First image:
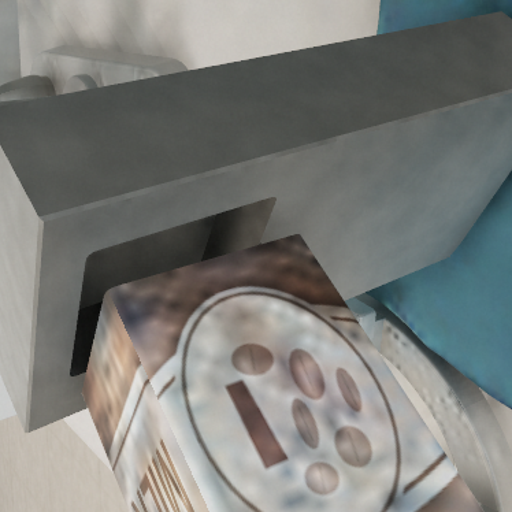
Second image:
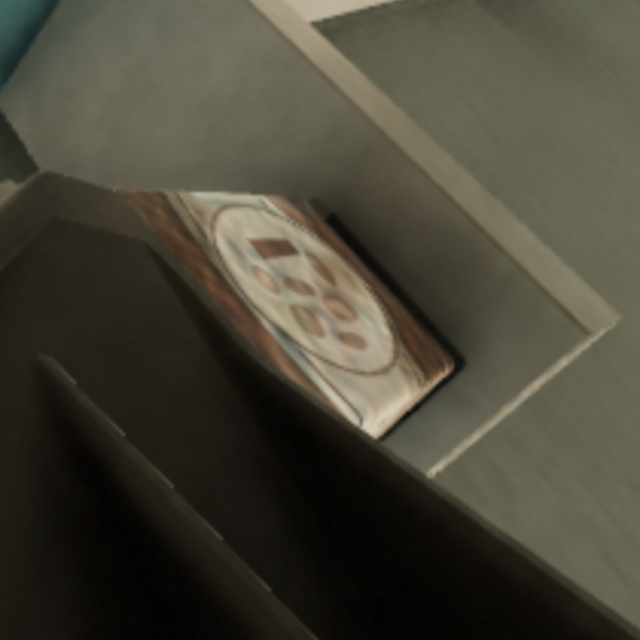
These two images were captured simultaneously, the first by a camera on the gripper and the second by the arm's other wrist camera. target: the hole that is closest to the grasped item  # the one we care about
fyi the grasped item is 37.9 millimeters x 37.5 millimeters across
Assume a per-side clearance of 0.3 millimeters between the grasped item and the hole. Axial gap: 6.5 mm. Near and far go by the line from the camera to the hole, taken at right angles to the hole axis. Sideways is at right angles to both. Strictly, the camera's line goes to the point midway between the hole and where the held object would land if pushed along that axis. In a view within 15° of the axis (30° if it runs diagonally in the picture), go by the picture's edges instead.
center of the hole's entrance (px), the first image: (170, 289)
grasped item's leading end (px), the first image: (187, 317)
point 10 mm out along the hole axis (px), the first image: (196, 331)
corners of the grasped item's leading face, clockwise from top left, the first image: (105, 289), (303, 232), (245, 337), (80, 396)
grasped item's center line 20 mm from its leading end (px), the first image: (237, 415)
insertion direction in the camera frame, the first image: [-0.49, -0.68, 0.55]
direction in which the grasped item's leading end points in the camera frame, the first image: [-0.43, -0.73, 0.52]
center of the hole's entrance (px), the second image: (316, 342)
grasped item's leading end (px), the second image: (299, 346)
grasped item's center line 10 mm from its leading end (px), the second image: (274, 355)
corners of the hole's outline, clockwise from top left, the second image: (315, 192), (469, 363), (317, 499), (195, 326)
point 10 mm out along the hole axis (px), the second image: (288, 350)
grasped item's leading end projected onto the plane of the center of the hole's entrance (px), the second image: (317, 341)
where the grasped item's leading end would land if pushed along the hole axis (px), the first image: (170, 290)
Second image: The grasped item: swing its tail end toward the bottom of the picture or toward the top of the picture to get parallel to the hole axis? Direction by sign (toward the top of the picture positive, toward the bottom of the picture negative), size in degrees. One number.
1
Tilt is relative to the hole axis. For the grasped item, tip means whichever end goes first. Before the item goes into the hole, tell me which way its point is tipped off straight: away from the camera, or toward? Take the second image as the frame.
Away
